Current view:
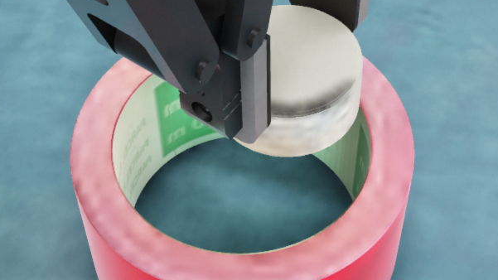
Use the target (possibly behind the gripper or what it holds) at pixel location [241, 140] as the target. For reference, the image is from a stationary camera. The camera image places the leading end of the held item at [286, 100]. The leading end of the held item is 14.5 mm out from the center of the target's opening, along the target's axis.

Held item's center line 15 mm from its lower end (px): [286, 64]
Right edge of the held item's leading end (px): [359, 99]
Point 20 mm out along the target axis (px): [239, 96]
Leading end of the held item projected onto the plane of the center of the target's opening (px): [285, 131]
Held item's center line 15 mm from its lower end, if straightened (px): [287, 65]

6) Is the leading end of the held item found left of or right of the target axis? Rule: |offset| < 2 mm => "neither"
Right

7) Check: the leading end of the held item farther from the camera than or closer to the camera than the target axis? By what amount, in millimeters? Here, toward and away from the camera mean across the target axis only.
Farther, 3.2 mm

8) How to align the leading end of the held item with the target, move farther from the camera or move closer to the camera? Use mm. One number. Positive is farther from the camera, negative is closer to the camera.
-3.2
